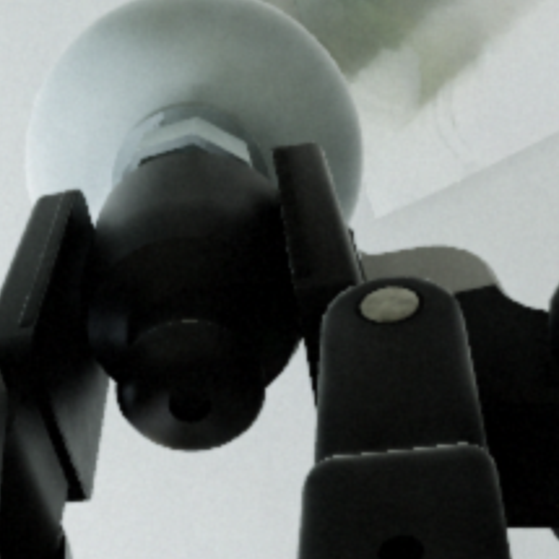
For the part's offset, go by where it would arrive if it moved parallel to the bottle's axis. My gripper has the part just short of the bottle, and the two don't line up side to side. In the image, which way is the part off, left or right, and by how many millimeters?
Right, 1.5 mm

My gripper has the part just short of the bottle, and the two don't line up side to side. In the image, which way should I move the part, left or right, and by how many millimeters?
Left, 1.5 mm

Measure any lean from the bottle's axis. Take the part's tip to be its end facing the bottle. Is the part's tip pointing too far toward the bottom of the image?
No

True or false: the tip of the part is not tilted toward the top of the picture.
False

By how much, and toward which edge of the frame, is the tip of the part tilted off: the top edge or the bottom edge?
11° toward the top edge

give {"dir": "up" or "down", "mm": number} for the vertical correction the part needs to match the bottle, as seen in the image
{"dir": "up", "mm": 2.8}

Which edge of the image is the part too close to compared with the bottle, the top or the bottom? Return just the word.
bottom
